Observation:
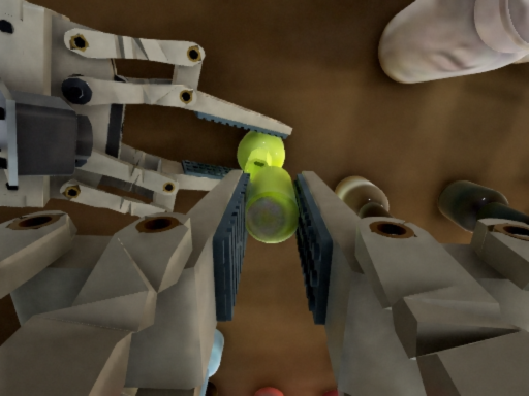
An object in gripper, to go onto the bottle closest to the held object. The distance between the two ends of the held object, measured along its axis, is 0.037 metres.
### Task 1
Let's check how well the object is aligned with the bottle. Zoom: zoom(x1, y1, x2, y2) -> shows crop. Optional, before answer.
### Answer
zoom(240, 130, 350, 240)
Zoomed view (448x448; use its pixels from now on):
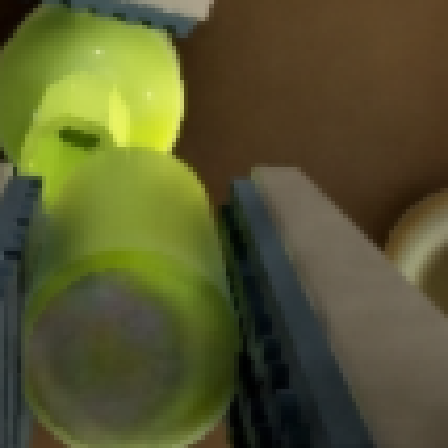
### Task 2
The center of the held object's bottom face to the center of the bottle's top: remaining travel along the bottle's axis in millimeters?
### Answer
Can't tell exactly when looking along the axis: roughly 11 to 25 mm. A look from the side would settle it.
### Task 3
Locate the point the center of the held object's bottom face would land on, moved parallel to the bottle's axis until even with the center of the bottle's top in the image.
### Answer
(131, 190)
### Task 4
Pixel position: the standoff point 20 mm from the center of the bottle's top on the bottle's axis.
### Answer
(61, 215)
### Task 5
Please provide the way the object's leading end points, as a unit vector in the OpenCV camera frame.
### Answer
[0.03, -0.34, 0.94]
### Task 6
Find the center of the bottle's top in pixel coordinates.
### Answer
(71, 168)
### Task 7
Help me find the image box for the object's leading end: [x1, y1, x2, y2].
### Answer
[53, 143, 210, 294]
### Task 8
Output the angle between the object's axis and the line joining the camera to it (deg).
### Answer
17 degrees
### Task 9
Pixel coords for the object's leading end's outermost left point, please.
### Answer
(52, 219)
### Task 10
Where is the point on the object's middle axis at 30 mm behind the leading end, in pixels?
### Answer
(129, 329)
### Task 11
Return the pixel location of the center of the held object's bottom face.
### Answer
(131, 220)
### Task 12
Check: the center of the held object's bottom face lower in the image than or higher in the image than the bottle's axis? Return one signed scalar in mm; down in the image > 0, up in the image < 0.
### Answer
+3
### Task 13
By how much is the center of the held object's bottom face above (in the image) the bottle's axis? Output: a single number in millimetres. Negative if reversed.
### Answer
-3
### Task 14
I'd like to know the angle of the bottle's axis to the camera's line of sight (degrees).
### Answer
13 degrees
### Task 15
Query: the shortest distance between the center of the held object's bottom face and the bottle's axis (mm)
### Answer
7 mm
